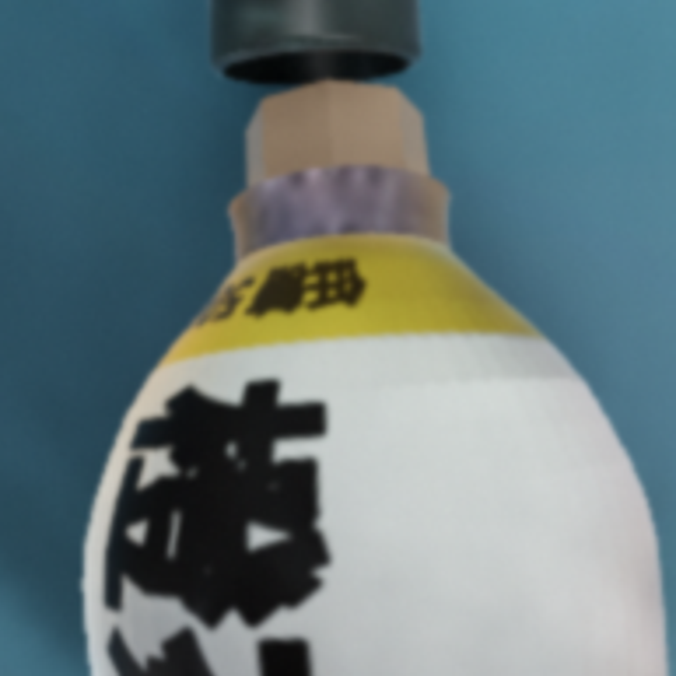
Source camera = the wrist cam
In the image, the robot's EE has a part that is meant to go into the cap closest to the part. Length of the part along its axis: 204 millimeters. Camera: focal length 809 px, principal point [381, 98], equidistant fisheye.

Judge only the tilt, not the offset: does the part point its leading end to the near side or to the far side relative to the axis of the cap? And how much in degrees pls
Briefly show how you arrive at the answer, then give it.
If it were straight, the part would be seen about 83° from end-on
It's seen about 64° from end-on
Its tail end leans 83 - 64 = 19° to the near side, so its leading end points to the far side
=> Far side, 19°

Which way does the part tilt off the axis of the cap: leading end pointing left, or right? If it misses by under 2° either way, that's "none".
none

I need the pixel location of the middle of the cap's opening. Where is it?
[316, 69]

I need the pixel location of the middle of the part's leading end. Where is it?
[333, 122]

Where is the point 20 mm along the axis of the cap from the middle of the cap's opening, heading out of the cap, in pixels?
[323, 214]

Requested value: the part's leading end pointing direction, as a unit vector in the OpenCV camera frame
[-0.09, -0.88, 0.46]

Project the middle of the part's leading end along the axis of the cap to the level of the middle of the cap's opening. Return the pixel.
[331, 70]

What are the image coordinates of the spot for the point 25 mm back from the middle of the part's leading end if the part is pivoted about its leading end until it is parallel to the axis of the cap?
[343, 302]

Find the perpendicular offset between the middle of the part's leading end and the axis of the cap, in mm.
2.6 mm
